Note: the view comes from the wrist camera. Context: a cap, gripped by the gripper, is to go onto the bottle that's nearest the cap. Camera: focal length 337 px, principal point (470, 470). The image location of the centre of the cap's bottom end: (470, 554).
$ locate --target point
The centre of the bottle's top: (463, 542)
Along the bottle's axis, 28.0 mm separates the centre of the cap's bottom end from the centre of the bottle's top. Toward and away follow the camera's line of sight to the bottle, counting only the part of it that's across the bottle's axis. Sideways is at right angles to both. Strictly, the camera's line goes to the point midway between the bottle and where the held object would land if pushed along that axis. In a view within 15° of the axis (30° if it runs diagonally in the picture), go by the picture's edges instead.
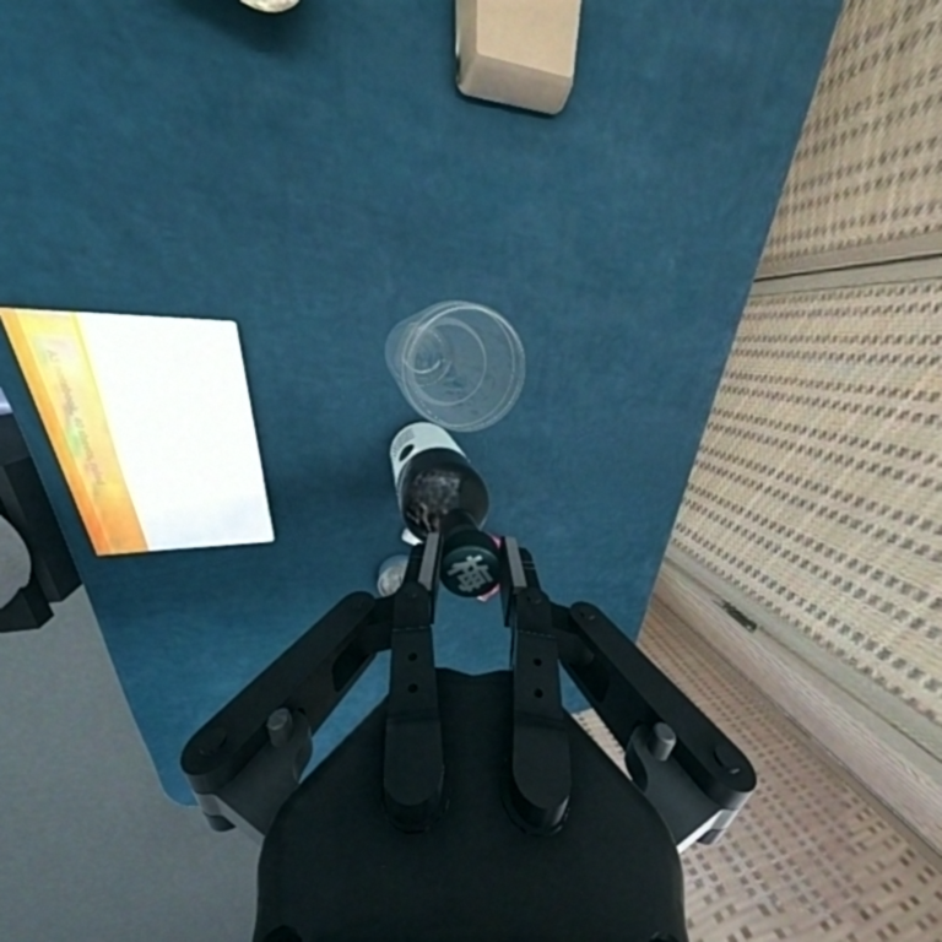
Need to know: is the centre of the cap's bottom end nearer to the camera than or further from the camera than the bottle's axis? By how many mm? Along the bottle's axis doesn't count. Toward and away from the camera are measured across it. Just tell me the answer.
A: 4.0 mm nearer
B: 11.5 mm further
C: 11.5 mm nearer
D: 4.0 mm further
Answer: C
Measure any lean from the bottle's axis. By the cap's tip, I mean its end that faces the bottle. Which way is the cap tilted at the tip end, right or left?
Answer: Right
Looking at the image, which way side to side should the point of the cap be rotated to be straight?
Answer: Left
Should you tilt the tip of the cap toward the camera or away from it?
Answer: toward
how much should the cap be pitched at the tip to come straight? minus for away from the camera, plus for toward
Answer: +5.6°
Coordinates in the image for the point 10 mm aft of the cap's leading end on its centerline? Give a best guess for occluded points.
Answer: (470, 567)
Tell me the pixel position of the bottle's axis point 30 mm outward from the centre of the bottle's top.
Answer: (477, 573)
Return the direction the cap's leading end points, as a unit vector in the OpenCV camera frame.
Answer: [-0.01, -0.36, 0.93]
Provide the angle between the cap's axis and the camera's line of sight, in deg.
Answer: 35.3
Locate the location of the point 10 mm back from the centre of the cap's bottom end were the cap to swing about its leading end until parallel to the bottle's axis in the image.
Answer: (475, 566)
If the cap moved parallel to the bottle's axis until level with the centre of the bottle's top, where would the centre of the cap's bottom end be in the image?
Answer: (457, 526)
